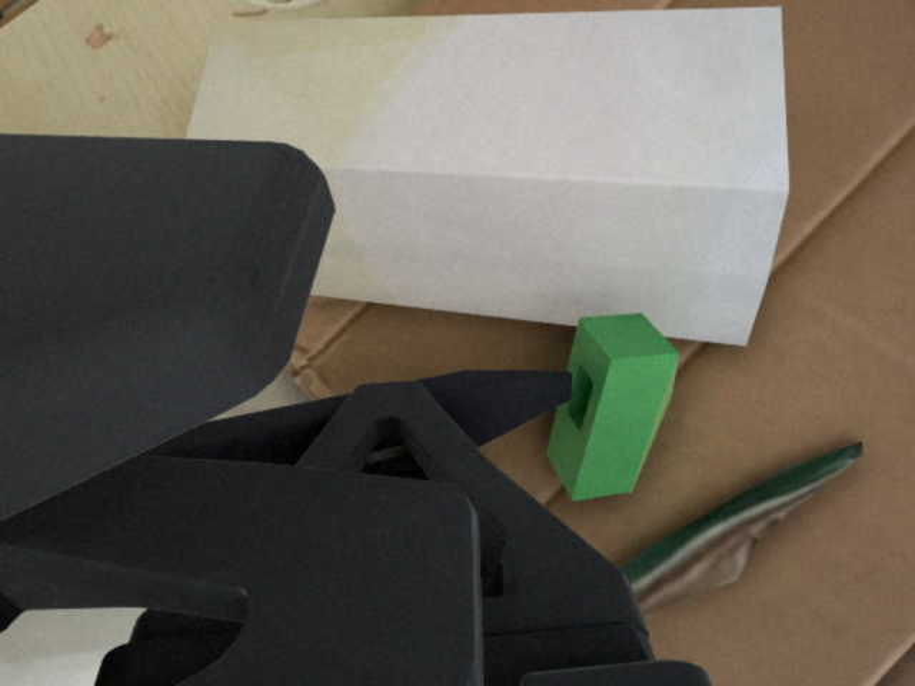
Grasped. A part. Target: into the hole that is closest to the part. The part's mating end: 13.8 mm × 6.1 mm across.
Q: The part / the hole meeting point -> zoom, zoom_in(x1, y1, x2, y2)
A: zoom_in(440, 240, 660, 460)
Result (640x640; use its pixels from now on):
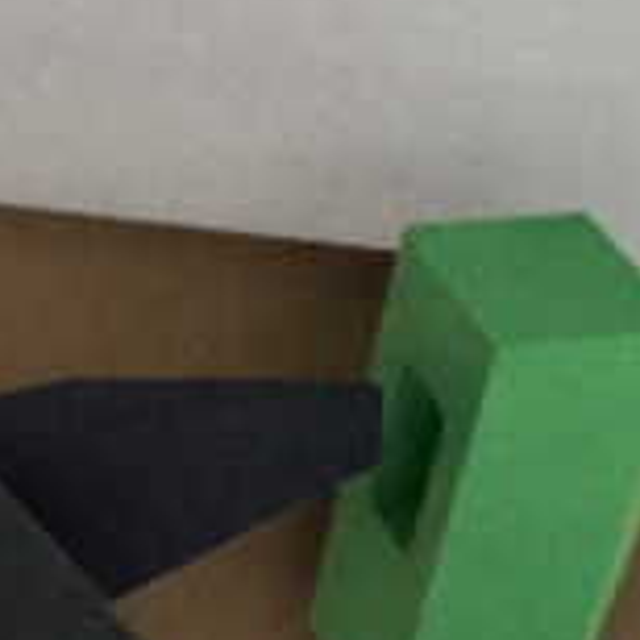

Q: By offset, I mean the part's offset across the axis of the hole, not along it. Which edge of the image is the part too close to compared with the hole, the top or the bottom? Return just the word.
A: top

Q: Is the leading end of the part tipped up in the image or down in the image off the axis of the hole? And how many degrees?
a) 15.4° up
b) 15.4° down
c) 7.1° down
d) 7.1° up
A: d

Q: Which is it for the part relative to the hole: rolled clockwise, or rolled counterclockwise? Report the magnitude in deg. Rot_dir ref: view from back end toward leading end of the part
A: 6.2° counterclockwise

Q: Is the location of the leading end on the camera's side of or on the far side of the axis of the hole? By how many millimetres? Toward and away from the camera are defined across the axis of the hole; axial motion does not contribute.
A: 1.6 mm to the camera's side

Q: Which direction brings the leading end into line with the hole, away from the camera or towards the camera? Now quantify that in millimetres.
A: 1.6 mm away

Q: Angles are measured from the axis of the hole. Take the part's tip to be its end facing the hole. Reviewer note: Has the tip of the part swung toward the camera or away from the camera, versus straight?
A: The tip has swung 3.6° toward the camera.

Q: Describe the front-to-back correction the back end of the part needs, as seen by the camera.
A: Leaning toward the camera

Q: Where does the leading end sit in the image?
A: [380, 421]

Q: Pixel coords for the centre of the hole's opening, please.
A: [405, 459]

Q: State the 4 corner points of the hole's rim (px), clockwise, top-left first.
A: [404, 357], [446, 415], [406, 560], [367, 499]

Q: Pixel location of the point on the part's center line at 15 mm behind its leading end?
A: [219, 460]

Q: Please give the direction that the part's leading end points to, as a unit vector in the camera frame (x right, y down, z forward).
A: [0.95, -0.21, 0.25]

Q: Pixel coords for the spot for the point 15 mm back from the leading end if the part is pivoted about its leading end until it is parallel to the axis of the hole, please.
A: [219, 438]

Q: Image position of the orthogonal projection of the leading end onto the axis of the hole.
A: [377, 462]

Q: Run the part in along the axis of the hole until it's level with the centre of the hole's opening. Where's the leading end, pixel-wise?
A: [408, 418]
